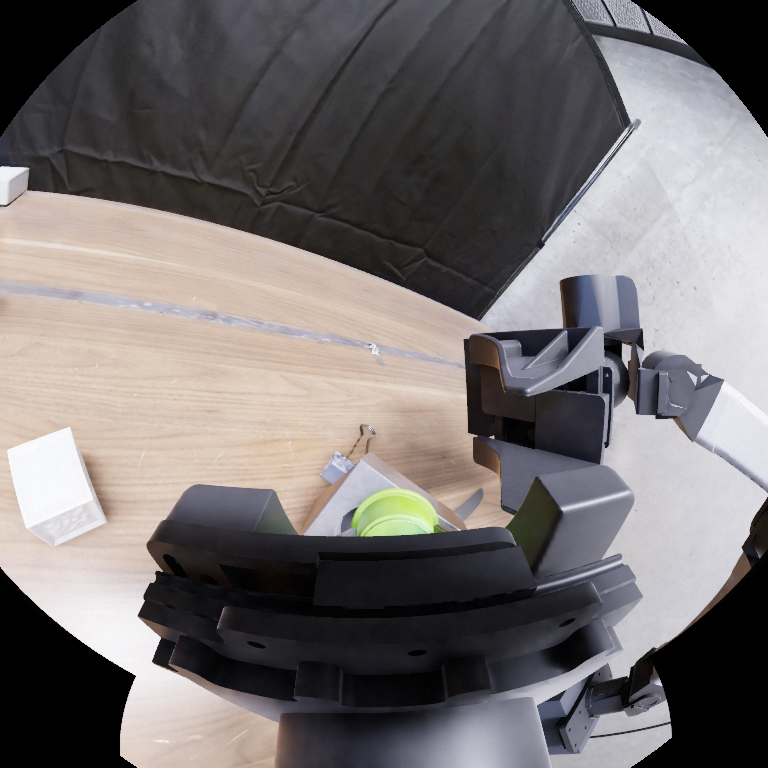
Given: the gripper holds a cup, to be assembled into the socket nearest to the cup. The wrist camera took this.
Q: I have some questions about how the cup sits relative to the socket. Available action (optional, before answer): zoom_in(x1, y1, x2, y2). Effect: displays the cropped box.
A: zoom_in(260, 400, 490, 630)
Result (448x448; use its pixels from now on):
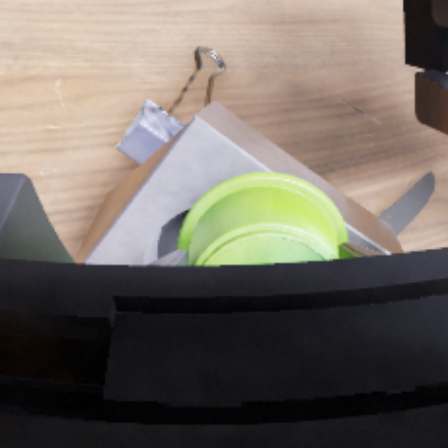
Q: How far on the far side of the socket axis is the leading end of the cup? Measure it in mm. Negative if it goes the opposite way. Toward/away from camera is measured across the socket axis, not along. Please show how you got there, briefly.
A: Leading end at (263, 252), socket at (225, 282)
Gap along the axis ≈ 3.0 mm
Pushed straight in, it lands at (264, 248)
Its miss has a component of 41.5 px toward the camera
Scale that way ≈ 2.96 px/mm
Offset = 41.5 / 2.96 = 14.0 mm
Final answer: -14.0
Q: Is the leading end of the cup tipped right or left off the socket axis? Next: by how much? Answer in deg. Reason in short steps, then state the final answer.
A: Leading end at (263, 252)
10 mm back along its center line: (264, 264)
If it were straight, that would be at (261, 264)
The difference has a component of 3.2 px right
At about 3.57 px/mm, that's 3.2 / 3.57 = 0.9 mm
Its rear end leans asin(0.9 / 10) = 5° that way, so its leading end points left
Final answer: left, 5 degrees
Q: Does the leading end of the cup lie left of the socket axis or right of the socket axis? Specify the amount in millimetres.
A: right, 8.7 mm
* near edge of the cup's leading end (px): (282, 172)
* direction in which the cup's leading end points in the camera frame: [0.00, 0.10, 1.00]
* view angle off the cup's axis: 21 degrees
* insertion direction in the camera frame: [0.09, 0.11, 0.99]
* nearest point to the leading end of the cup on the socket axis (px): (224, 286)
